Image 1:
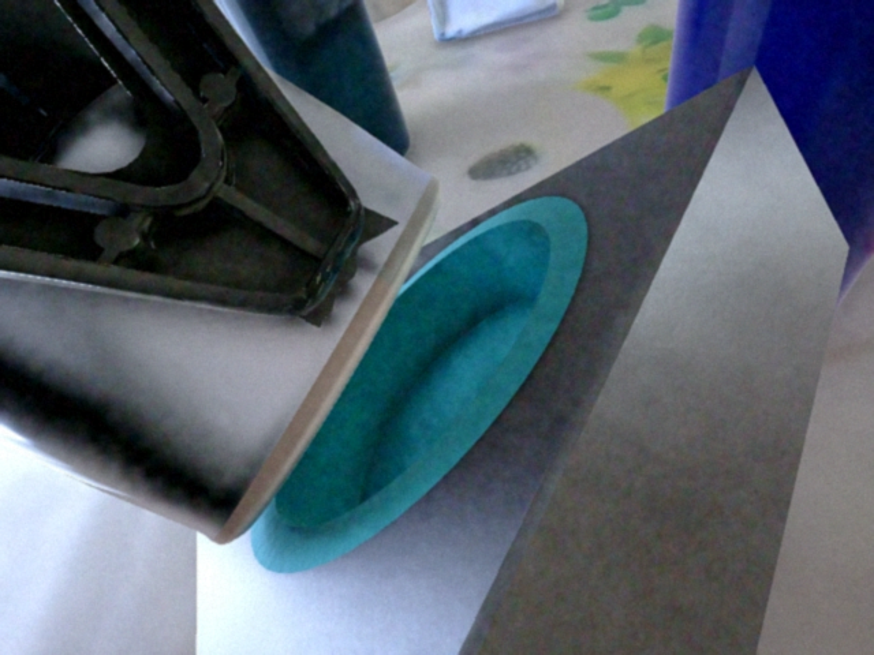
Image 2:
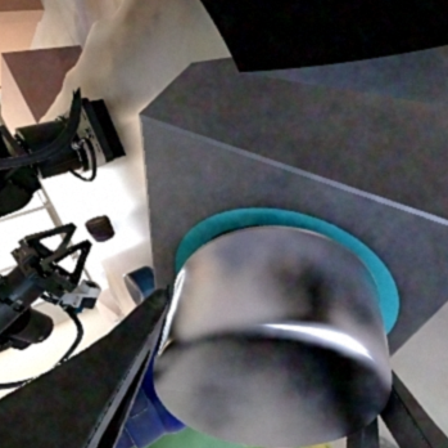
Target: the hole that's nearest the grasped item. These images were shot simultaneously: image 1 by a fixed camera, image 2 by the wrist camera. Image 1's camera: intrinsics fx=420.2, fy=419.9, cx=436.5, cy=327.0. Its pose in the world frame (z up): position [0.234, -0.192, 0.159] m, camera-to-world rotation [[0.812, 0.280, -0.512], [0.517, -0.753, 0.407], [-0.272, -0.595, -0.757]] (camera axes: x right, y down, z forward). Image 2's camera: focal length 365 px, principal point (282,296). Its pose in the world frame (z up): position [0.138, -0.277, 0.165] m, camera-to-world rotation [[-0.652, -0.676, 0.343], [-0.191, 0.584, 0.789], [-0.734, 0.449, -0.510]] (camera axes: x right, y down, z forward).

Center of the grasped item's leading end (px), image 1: (342,350)
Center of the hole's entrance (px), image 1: (399,350)
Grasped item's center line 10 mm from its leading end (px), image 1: (294,323)
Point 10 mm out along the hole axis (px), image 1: (363,318)
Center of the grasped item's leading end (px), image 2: (276,307)
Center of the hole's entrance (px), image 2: (282,300)
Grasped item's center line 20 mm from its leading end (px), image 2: (274,353)
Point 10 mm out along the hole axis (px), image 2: (276,321)
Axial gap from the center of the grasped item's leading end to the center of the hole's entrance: 9.5 mm
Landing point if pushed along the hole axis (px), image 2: (282,287)
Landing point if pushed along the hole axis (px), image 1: (380,380)

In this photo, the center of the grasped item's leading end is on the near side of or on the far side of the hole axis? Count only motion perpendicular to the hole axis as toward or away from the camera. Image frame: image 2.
Near side

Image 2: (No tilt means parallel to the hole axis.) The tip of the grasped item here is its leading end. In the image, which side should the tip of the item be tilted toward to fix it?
Right

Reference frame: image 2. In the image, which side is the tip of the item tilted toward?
Left

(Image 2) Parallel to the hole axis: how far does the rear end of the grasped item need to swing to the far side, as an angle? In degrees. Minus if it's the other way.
+8

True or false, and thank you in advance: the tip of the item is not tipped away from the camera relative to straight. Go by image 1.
True

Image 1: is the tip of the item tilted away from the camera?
no

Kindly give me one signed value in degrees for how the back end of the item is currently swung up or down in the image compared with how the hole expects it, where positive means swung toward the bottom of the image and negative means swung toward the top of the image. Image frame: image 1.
+11°

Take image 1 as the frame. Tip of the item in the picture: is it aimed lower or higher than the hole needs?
higher
